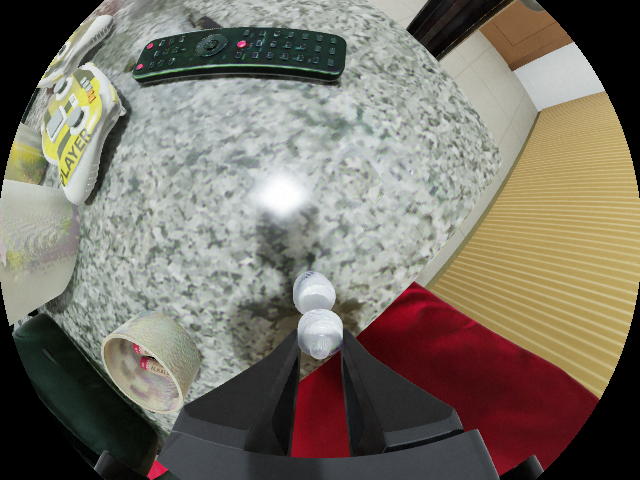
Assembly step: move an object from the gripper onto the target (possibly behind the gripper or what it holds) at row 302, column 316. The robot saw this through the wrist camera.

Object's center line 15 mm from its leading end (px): (319, 345)
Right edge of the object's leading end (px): (342, 321)
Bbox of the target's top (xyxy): [303, 290, 329, 313]
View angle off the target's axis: 23.4 degrees
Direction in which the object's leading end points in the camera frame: [0.02, -0.28, 0.96]
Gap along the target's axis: 32 mm
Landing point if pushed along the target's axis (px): (312, 302)
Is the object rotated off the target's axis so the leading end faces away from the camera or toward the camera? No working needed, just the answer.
Toward
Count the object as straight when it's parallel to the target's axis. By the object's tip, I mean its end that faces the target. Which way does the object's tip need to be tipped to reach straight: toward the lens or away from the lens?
Away from the lens, by 7.3°.
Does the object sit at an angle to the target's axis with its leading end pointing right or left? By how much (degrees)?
12.1 degrees right
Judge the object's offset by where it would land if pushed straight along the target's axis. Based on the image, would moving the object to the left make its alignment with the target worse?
Yes
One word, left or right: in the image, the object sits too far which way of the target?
left
